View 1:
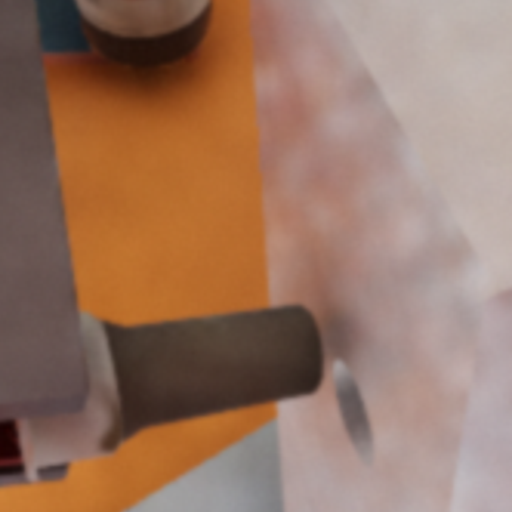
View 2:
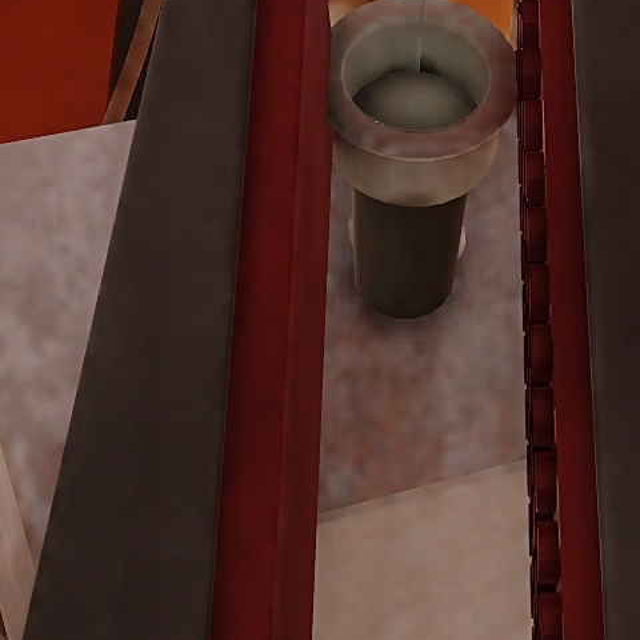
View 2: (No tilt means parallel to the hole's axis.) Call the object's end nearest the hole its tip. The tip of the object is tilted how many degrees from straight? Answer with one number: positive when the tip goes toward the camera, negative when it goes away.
-7°

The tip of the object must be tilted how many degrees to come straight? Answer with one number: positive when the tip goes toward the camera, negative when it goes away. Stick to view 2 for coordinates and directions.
+7°

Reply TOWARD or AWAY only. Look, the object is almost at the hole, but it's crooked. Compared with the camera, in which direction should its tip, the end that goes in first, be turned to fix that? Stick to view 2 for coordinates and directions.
TOWARD

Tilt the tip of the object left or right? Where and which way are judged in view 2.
Left

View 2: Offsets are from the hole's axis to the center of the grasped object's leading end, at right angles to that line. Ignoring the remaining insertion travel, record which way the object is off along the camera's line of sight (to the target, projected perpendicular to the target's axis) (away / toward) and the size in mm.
Toward, 6.8 mm

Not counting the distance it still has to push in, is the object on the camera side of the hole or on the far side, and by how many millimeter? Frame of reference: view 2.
On the camera side, 6.8 mm.

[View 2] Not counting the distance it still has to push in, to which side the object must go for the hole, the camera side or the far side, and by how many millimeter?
To the far side, 6.8 mm.
